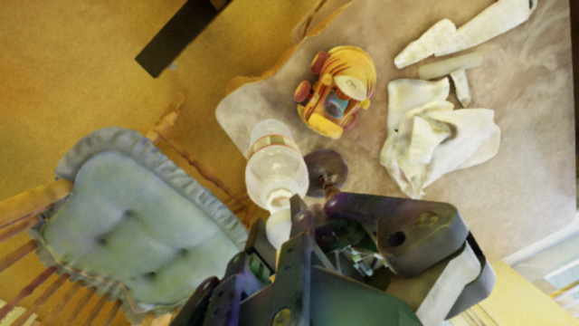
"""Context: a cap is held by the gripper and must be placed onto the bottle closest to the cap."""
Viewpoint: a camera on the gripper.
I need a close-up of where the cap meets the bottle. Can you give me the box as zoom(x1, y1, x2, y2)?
zoom(230, 160, 330, 260)
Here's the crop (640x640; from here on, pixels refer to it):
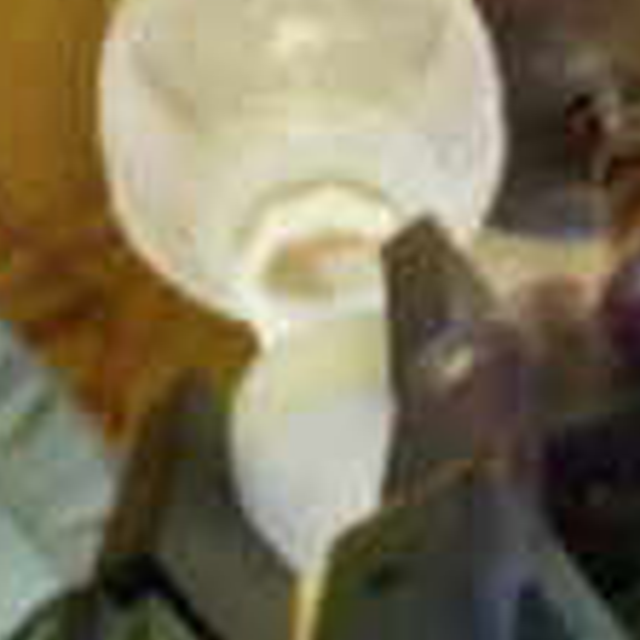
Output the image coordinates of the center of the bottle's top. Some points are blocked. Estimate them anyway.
[329, 293]
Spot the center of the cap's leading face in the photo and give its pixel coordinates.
[359, 418]
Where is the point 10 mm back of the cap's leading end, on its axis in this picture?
[370, 481]
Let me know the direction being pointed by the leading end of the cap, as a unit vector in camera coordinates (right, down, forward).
[-0.13, -0.39, 0.91]
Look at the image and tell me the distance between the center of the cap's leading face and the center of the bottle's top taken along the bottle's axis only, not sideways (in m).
0.0296 m
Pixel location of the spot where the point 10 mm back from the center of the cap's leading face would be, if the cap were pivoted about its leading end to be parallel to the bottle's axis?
[369, 482]
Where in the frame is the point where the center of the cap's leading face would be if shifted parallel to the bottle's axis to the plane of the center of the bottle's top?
[334, 268]
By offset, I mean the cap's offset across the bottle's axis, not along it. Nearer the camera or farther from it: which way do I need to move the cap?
Farther from it.
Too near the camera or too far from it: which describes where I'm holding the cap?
Too near the camera.
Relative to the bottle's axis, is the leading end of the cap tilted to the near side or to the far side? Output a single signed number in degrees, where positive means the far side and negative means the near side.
0.4
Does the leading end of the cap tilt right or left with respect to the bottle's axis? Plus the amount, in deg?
left, 0.7 deg
